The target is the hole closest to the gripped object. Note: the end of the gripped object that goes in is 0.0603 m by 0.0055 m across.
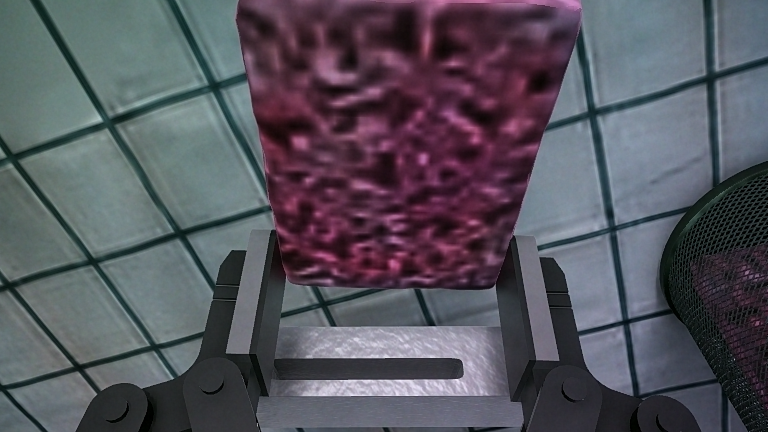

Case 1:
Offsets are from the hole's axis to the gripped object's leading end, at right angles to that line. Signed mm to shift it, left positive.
8 mm

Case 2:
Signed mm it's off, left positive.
-8 mm

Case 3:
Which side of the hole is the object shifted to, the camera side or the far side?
The far side, 16 mm.

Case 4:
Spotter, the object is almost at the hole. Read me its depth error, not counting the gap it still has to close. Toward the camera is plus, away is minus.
-16 mm

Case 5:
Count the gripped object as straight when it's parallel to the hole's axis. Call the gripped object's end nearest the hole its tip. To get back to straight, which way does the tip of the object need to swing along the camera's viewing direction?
Away from the camera

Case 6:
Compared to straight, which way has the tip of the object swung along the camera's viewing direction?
Toward the camera
